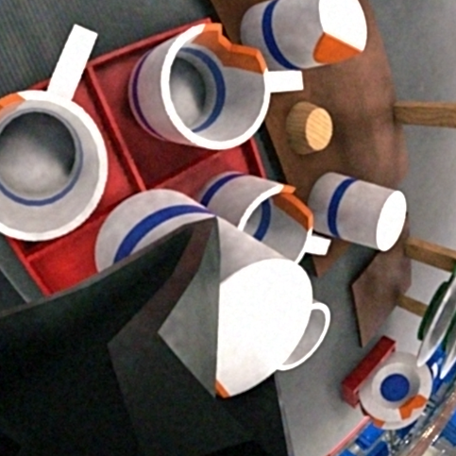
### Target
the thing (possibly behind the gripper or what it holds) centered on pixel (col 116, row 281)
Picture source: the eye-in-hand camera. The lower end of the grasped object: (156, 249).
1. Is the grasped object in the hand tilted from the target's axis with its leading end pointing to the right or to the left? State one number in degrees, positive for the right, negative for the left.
-0.8
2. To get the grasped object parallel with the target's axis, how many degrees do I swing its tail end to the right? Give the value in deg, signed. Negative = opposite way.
-0.8
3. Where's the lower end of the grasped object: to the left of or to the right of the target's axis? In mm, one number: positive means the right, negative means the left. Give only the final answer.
7
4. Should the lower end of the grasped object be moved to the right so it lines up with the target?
no
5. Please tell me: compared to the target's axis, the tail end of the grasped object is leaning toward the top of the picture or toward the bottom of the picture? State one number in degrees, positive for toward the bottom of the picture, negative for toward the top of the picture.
-0.3
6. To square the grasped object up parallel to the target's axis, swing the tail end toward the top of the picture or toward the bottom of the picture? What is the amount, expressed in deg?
0.3° down
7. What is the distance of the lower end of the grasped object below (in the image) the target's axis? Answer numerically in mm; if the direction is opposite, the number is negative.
-40
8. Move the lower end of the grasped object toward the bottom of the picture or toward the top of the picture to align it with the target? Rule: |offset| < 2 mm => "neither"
down
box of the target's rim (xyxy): [27, 197, 192, 350]
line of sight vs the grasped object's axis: 30.9°
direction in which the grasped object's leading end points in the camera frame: [-0.44, -0.11, 0.89]
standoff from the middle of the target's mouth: 50 mm
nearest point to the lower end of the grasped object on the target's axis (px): (144, 329)
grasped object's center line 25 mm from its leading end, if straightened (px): (181, 274)
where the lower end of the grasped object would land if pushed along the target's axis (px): (124, 216)
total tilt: 0.8°
